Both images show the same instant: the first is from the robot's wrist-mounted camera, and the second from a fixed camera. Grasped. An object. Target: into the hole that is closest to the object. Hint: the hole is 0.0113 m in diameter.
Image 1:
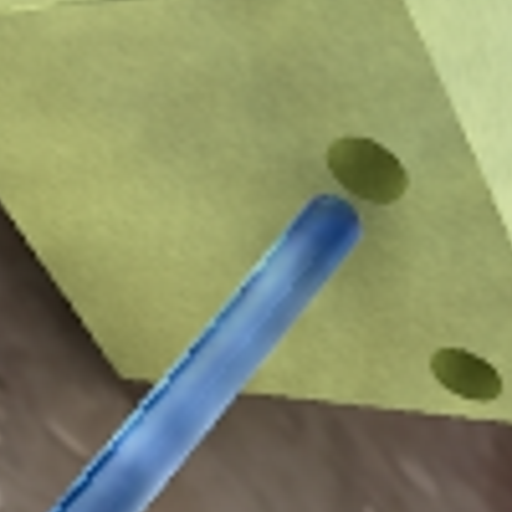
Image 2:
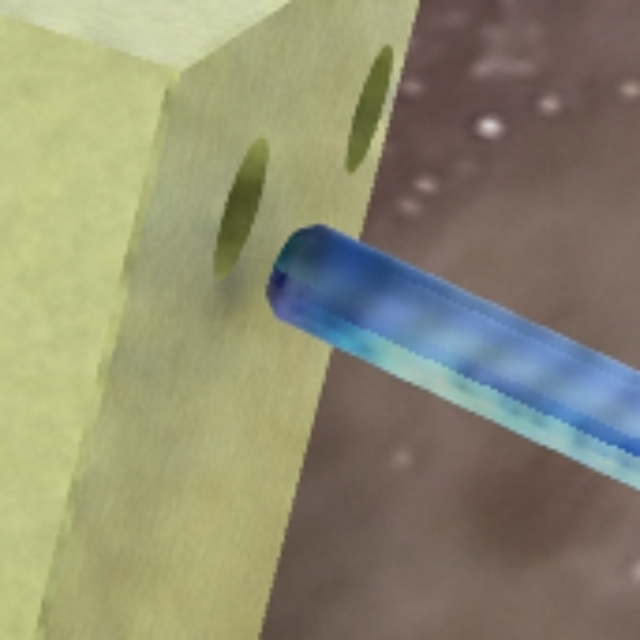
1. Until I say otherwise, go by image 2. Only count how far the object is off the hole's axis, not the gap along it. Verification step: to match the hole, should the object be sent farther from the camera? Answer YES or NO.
NO
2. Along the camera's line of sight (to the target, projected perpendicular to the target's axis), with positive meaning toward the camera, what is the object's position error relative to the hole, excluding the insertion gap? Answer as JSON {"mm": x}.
{"mm": -5.4}
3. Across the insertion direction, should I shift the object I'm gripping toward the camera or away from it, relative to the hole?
I should shift it toward the camera.
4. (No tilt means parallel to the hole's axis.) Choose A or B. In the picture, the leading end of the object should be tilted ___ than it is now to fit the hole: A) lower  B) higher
A
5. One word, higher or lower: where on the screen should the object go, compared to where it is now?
higher
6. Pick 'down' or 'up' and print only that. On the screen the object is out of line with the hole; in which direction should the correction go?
up
